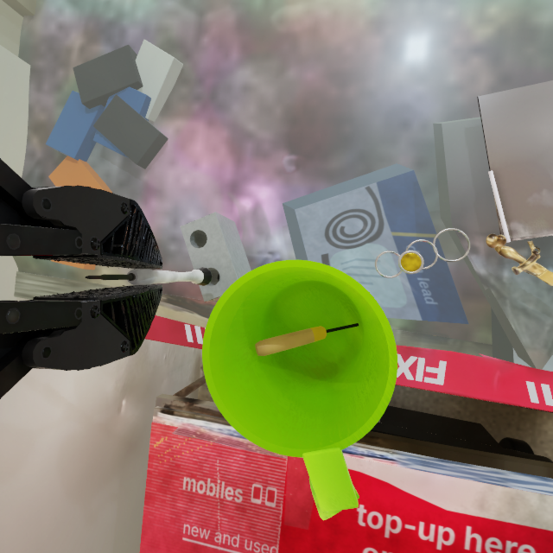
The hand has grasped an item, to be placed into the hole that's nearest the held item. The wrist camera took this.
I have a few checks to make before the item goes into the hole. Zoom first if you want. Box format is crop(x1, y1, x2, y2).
crop(150, 230, 250, 330)
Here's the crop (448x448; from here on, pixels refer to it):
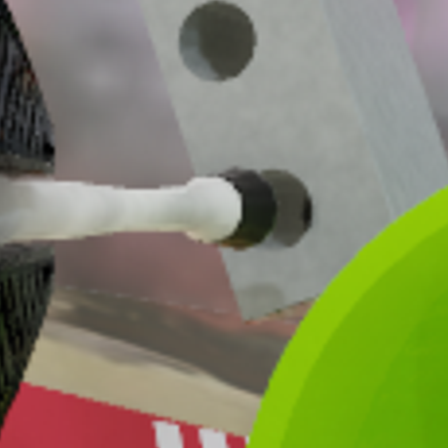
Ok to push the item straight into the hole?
No. Shift the item 4 mm farther from the camera. Then slide it straight in.
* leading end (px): [240, 208]
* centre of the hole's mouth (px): [272, 210]
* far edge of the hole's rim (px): [233, 208]
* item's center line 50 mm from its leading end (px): [104, 209]
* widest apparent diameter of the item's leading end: 83 px
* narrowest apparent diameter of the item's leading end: 78 px
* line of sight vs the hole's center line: 22.0°
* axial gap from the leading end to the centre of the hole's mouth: 26 mm
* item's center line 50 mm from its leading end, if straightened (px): [98, 203]
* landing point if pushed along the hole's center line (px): [295, 210]
